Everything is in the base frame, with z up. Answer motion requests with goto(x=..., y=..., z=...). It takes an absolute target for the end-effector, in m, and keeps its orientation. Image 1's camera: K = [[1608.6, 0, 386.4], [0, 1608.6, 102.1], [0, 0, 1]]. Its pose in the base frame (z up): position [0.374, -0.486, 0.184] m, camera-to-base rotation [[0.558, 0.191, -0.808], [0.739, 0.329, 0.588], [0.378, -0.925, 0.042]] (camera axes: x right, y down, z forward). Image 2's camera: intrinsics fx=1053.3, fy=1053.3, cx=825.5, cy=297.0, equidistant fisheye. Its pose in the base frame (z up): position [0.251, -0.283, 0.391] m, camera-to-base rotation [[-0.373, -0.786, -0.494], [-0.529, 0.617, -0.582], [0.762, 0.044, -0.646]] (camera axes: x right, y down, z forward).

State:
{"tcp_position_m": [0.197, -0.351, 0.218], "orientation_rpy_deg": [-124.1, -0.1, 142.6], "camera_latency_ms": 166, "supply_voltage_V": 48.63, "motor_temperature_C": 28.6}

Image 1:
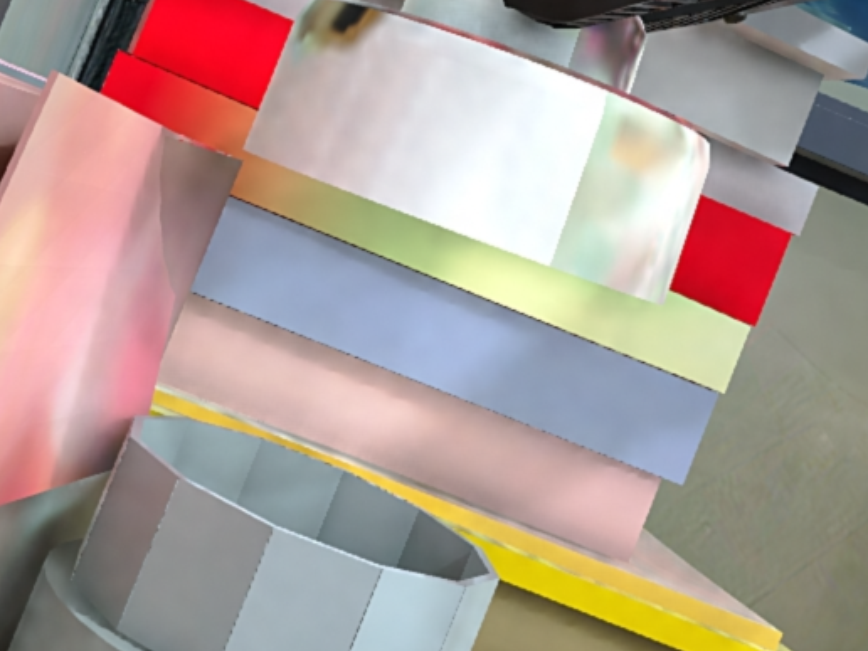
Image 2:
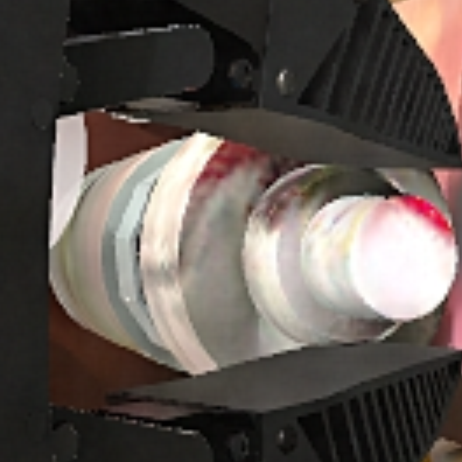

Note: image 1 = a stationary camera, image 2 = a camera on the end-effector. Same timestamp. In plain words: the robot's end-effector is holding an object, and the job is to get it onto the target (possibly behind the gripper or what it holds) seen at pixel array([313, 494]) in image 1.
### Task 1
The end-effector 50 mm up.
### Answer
goto(x=0.197, y=-0.351, z=0.268)
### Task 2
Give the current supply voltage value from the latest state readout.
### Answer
48.63 V
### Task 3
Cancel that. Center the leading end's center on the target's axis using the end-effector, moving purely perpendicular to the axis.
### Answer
goto(x=0.194, y=-0.353, z=0.218)
